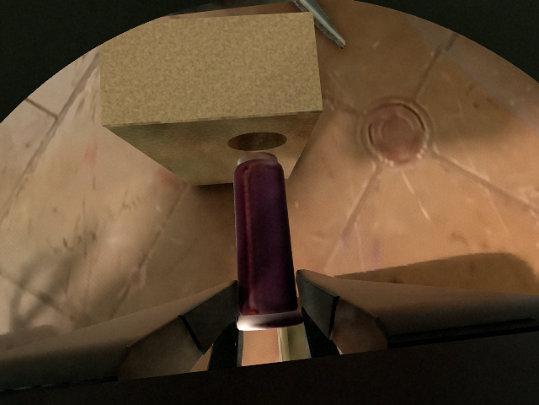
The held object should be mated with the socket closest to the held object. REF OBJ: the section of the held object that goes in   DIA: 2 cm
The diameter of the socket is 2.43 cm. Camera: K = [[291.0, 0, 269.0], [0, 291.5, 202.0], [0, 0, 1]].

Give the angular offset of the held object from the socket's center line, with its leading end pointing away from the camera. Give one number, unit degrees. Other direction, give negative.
12.3
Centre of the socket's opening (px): (257, 142)
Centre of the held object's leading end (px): (257, 160)
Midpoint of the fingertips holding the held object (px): (269, 290)
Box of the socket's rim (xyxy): [227, 132, 287, 150]
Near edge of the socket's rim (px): (256, 132)
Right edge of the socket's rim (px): (287, 140)
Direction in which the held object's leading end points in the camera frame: [-0.08, -0.95, 0.31]
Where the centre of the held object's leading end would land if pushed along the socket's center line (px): (256, 142)
